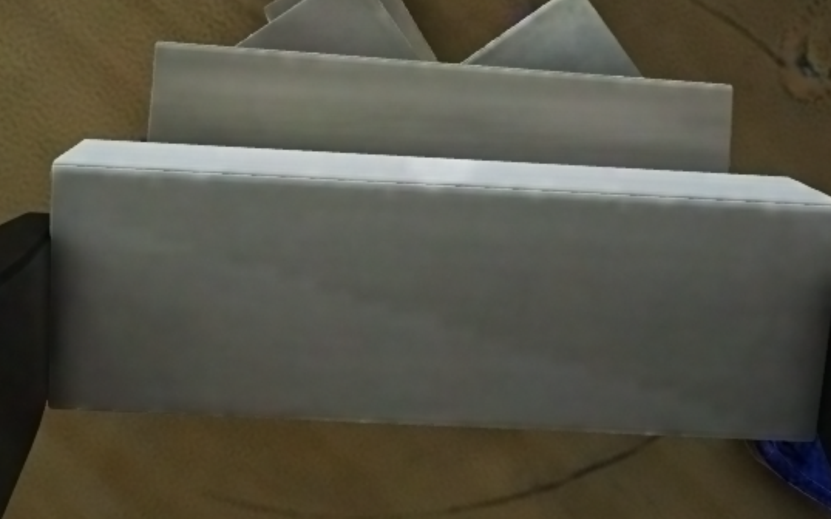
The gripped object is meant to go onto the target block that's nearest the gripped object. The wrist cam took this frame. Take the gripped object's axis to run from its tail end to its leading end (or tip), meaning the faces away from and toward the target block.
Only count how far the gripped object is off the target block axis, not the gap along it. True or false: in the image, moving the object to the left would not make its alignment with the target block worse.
False

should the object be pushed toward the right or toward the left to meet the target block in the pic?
toward the right

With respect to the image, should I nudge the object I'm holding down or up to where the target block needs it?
up

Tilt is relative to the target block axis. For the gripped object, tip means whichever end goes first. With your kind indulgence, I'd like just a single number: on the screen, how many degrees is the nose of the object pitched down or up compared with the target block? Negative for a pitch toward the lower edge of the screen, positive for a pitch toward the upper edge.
+13°

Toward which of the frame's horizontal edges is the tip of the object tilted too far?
Toward the top edge
